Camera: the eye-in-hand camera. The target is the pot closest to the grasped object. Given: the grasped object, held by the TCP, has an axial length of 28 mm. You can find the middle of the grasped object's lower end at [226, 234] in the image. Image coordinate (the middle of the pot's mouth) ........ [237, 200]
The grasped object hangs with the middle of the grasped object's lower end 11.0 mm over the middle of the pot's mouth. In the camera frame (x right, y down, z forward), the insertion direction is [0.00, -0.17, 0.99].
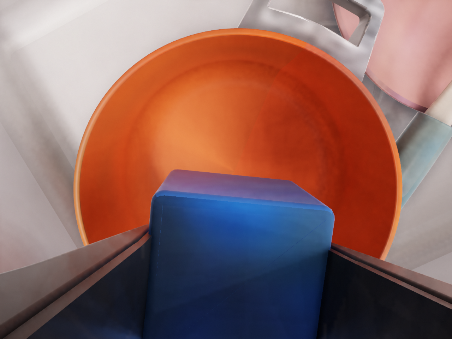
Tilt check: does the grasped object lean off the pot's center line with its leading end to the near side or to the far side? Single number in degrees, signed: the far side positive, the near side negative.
2

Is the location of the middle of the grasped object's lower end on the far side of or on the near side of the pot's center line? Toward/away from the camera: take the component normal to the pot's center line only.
far side

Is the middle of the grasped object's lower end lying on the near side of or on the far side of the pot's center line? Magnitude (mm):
far side, 5.1 mm

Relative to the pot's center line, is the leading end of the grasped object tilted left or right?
left

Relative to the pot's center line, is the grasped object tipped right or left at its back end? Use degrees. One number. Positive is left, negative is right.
-3

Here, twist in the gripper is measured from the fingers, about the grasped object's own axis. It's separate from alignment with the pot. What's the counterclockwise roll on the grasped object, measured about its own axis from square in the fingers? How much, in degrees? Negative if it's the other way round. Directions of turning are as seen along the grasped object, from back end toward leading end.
0

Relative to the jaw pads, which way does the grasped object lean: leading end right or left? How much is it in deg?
0°
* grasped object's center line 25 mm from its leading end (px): [234, 281]
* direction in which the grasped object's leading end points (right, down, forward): [-0.05, -0.13, 0.99]
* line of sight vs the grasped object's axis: 18°
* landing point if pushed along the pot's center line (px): [226, 220]
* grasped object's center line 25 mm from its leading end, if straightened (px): [226, 287]
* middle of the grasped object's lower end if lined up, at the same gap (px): [239, 212]
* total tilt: 4°
